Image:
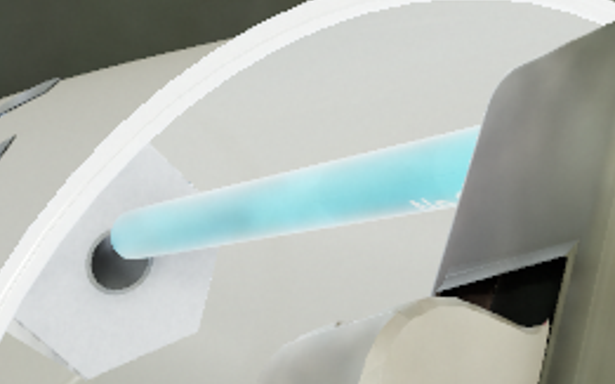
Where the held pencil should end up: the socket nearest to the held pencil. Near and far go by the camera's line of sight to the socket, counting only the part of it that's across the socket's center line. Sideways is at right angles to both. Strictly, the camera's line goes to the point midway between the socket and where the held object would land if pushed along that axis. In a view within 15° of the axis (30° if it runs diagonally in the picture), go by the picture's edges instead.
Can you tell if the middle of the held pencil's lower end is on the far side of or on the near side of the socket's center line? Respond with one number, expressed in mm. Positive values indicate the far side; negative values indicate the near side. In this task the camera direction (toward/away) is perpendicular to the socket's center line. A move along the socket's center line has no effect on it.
-6.0

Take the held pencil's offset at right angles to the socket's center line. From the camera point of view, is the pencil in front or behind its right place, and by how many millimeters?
In front, 6.0 mm

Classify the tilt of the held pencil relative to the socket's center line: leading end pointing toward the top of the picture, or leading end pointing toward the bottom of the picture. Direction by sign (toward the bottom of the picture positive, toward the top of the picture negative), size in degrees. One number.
9

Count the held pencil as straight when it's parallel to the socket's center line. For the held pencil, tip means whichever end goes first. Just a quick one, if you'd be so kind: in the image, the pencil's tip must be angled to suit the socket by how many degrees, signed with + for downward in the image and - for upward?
-9°
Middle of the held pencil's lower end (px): (132, 234)
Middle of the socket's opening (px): (120, 260)
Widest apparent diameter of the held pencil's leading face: 51 px
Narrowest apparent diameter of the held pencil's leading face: 47 px
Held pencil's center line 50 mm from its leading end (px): (273, 206)
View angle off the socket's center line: 20°
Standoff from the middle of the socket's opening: 17.0 mm
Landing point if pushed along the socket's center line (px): (96, 222)
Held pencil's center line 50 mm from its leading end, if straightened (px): (271, 280)
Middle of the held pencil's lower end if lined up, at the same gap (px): (157, 274)
